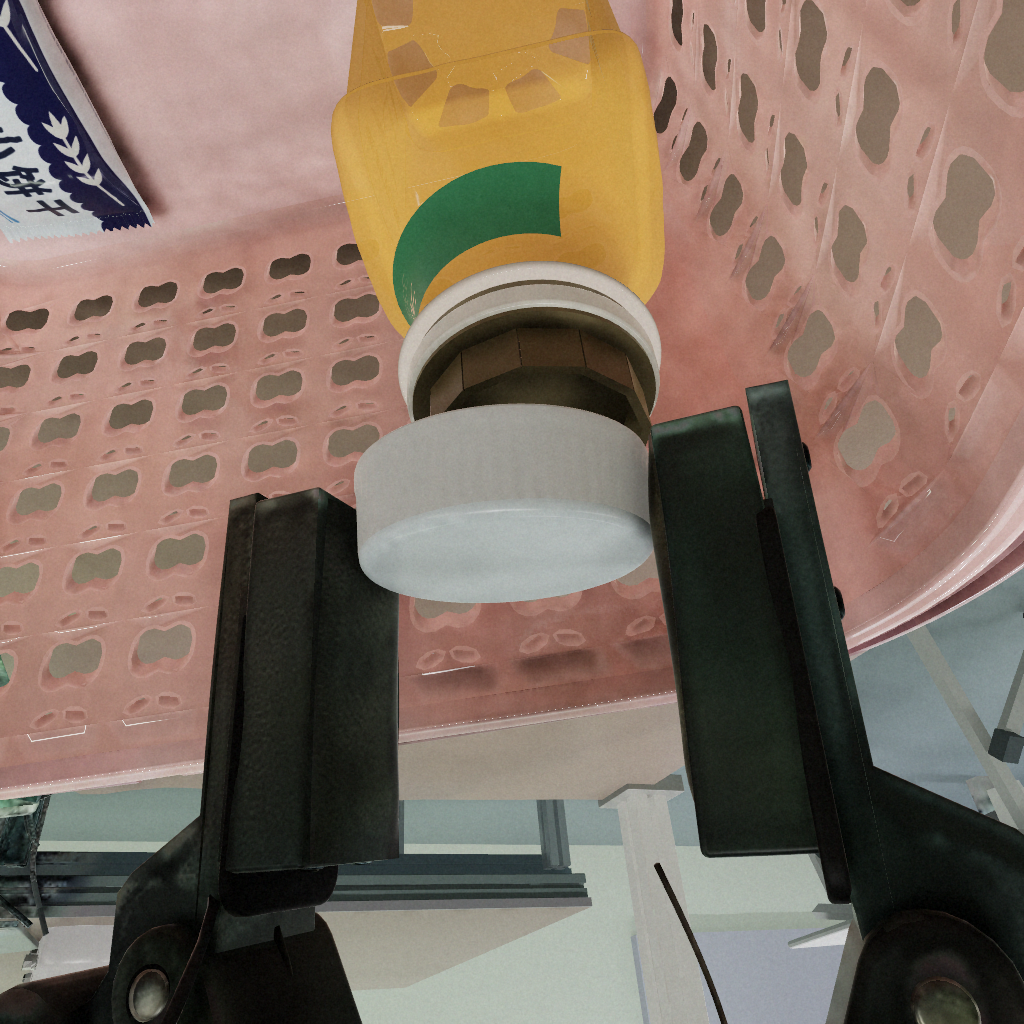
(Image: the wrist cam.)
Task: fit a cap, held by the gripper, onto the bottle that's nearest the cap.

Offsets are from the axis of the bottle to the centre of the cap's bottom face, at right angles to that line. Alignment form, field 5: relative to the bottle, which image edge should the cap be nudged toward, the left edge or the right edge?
Right edge
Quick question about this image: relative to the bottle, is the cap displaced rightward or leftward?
It's displaced leftward.
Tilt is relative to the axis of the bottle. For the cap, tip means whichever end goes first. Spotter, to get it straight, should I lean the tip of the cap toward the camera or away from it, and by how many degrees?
Away from the camera, 14°
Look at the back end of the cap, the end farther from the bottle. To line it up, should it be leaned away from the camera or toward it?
Toward it
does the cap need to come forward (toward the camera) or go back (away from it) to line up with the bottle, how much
back, 7 mm
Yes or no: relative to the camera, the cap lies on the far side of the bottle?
No
